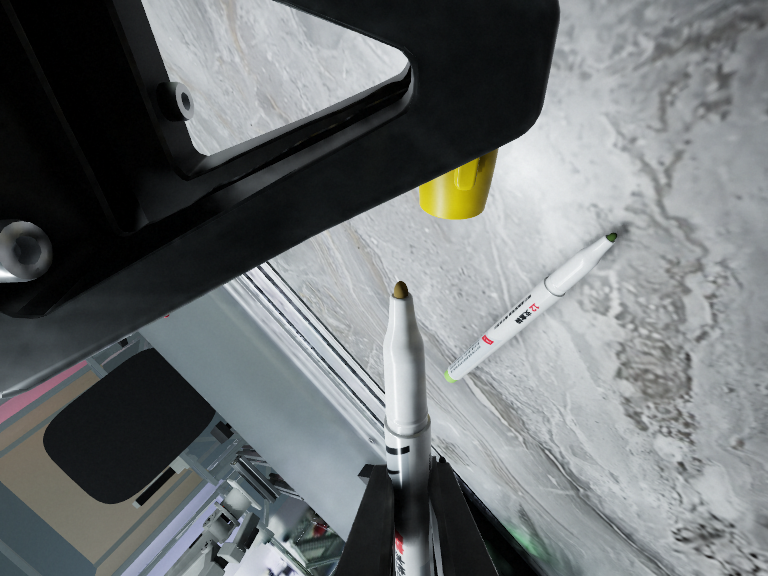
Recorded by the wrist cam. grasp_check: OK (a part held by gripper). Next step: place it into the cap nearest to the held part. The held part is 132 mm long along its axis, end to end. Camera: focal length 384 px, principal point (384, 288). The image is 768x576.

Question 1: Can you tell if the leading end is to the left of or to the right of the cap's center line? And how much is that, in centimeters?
left, 0.8 cm

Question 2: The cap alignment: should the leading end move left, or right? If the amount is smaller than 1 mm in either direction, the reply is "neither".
right

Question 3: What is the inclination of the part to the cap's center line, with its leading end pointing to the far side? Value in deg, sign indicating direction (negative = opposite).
13

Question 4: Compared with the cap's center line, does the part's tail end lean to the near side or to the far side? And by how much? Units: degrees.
near side, 13 degrees

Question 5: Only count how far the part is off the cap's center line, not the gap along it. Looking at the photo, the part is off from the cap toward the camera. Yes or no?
Yes

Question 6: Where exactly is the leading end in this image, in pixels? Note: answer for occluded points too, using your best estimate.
(400, 281)

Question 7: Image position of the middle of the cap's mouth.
(451, 204)

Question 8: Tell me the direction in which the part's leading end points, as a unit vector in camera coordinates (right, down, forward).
[-0.06, -0.90, -0.43]

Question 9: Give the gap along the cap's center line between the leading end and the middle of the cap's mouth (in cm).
1.2 cm

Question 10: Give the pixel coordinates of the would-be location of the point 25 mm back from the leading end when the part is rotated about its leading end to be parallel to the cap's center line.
(398, 371)
